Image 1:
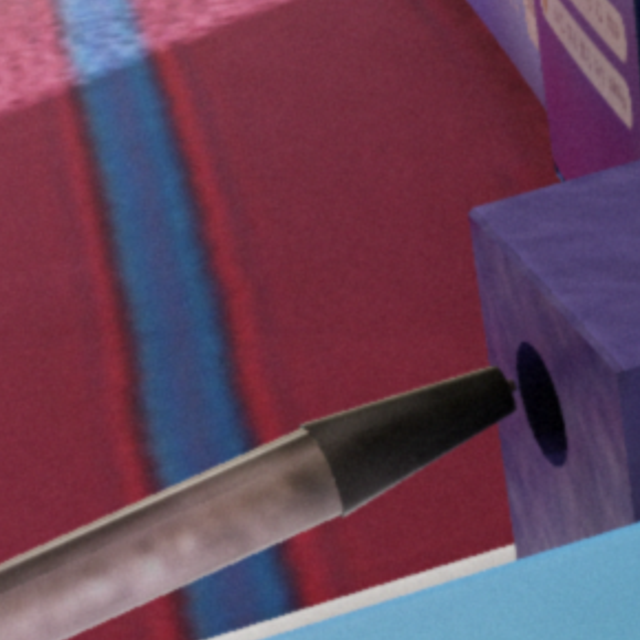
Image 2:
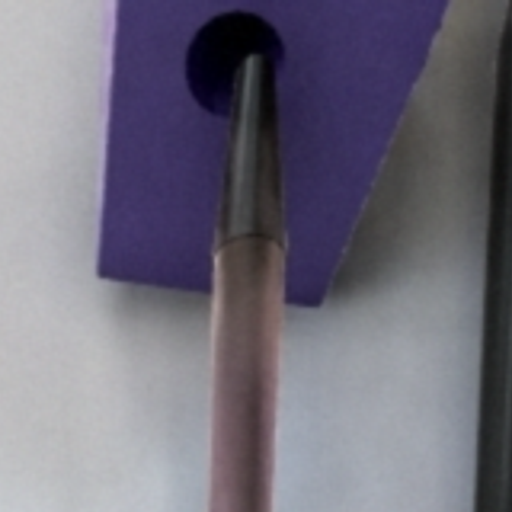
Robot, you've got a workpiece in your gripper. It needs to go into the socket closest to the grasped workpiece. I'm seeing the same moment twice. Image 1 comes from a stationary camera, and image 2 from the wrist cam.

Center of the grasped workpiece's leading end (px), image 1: (515, 383)
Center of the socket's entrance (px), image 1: (541, 405)
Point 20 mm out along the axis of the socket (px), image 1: (305, 475)
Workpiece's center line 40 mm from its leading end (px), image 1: (55, 591)
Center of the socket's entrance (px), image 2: (234, 67)
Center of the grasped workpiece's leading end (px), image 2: (256, 60)
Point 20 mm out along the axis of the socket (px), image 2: (228, 274)
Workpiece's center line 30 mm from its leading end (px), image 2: (244, 401)
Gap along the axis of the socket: 2 mm
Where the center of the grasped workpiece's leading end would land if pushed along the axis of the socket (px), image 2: (257, 34)
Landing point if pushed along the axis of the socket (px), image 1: (543, 375)
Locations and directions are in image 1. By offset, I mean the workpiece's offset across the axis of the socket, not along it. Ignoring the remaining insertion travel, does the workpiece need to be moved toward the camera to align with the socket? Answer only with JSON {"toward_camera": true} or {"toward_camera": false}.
{"toward_camera": false}
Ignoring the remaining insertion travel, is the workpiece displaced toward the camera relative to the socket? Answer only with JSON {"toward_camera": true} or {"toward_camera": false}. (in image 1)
{"toward_camera": true}
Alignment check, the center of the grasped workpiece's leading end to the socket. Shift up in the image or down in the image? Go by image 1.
Down
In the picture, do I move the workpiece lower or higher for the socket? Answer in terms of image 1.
Move it lower in the picture.
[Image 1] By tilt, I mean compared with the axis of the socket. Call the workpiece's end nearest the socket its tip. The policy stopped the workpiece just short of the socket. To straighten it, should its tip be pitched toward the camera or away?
Its tip should be pitched away from the camera.
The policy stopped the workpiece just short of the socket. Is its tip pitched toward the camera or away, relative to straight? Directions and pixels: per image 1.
Its tip is pitched toward the camera.
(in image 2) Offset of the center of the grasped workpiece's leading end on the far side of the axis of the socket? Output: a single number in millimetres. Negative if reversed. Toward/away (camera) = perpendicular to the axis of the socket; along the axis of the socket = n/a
-3
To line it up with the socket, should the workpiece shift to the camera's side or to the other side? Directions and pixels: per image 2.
the other side
